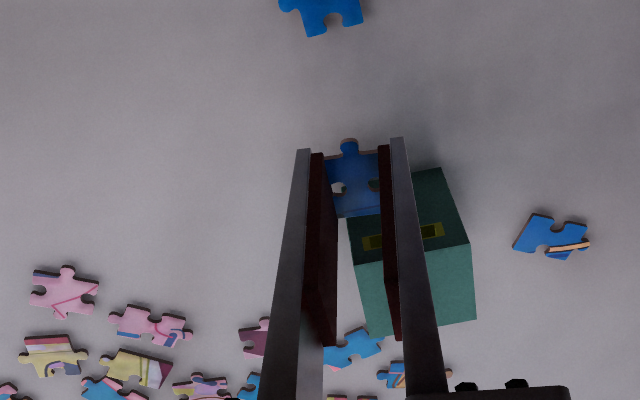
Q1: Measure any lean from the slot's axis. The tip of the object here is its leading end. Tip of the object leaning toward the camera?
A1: No
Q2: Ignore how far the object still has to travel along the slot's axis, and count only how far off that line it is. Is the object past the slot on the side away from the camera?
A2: Yes
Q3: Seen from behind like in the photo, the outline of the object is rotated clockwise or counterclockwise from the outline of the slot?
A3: clockwise
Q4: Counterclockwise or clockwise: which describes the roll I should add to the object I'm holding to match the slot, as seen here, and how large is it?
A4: Counterclockwise, 6°.
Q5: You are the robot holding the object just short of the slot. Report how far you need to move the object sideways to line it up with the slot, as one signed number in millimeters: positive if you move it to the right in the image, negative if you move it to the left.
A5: +9 mm
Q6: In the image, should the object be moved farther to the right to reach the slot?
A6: Yes
